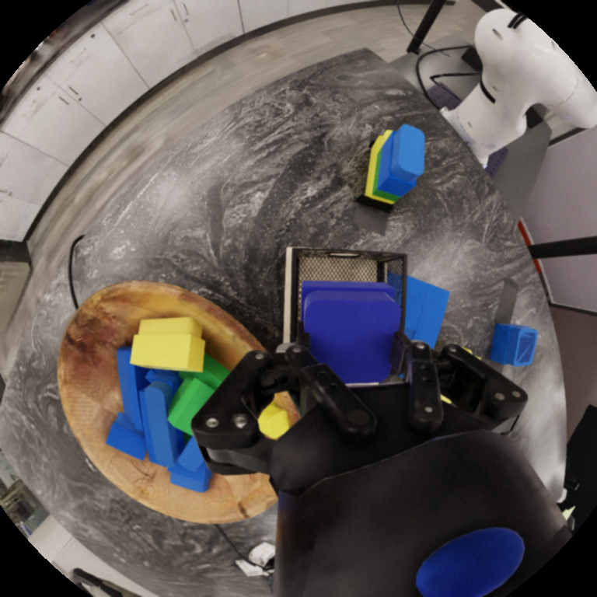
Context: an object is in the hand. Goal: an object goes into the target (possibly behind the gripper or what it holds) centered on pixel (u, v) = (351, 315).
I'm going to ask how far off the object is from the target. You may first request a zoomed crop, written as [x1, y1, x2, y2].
[230, 190, 500, 460]
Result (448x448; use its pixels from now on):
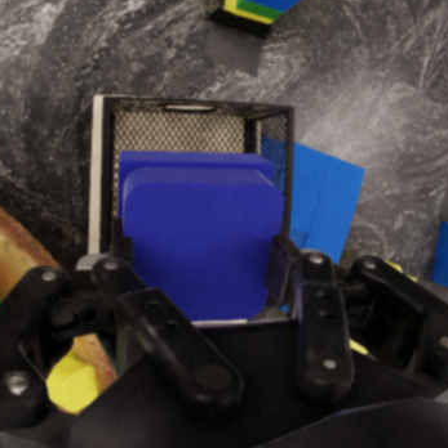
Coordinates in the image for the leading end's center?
(186, 218)
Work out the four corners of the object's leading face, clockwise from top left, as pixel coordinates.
(118, 150), (260, 153), (242, 276), (116, 277)
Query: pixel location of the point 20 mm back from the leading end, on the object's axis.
(194, 237)
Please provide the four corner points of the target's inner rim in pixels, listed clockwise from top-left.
(109, 98), (288, 108), (277, 304), (104, 309)
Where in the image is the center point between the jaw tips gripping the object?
(191, 235)
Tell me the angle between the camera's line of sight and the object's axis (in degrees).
25
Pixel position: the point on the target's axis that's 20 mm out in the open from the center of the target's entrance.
(211, 213)
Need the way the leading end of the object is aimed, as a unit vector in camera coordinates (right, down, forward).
[0.01, -0.31, 0.95]
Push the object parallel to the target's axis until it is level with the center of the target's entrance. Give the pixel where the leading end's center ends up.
(181, 214)
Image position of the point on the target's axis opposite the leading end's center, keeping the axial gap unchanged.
(208, 212)
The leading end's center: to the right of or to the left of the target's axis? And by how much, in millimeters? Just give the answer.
10.2 mm left
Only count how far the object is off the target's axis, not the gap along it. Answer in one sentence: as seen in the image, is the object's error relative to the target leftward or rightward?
Its error is leftward.
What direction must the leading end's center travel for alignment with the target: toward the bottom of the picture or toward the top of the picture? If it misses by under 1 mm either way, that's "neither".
up
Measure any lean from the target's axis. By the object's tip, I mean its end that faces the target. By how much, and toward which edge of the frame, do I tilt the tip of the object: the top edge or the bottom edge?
15° toward the bottom edge
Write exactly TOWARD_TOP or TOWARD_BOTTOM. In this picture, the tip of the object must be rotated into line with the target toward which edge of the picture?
TOWARD_BOTTOM
